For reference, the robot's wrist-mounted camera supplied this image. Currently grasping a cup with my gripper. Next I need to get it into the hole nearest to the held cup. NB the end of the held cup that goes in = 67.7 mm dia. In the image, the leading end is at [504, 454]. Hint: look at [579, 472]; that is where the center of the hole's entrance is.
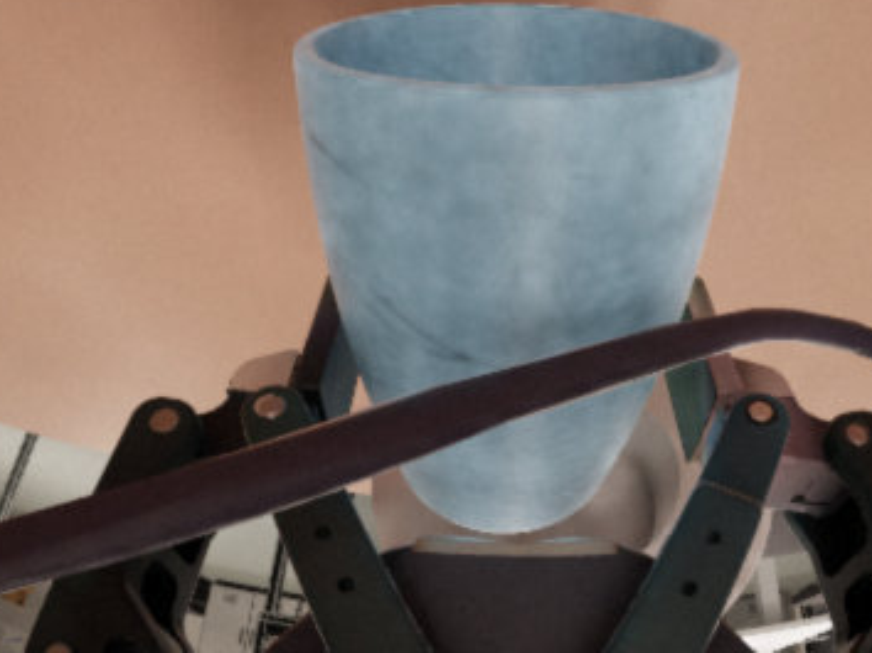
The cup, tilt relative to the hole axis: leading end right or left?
Right
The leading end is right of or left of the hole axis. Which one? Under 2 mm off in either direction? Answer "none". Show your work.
Leading end at [504, 454], hole at [579, 472]
Gap along the axis ≈ 48.9 mm
Pushed straight in, it lands at [501, 512]
Its miss has a component of 68.2 px left
Scale that way ≈ 3.01 px/mm
Offset = 68.2 / 3.01 = 22.7 mm
=> Left
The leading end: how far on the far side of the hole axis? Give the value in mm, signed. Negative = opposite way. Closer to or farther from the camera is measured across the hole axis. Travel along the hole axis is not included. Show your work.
Leading end at [504, 454], hole at [579, 472]
Gap along the axis ≈ 48.9 mm
Pushed straight in, it lands at [501, 512]
Its miss has a component of 53.0 px toward the camera
Scale that way ≈ 2.73 px/mm
Offset = 53.0 / 2.73 = 19.4 mm
=> -19.4
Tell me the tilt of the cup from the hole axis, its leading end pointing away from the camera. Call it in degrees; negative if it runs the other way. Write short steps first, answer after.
Leading end at [504, 454]
50 mm back along its center line: [510, 299]
If it were straight, that would be at [508, 352]
The difference has a component of 59.3 px away from the camera
At about 3.99 px/mm, that's 59.3 / 3.99 = 14.9 mm
Its rear end leans asin(14.9 / 50) = 17° that way, so its leading end points toward the camera
=> -17
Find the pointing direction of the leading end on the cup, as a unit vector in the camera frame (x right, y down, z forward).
[0.00, 0.91, 0.40]
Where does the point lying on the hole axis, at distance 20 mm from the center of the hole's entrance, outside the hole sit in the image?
[586, 448]
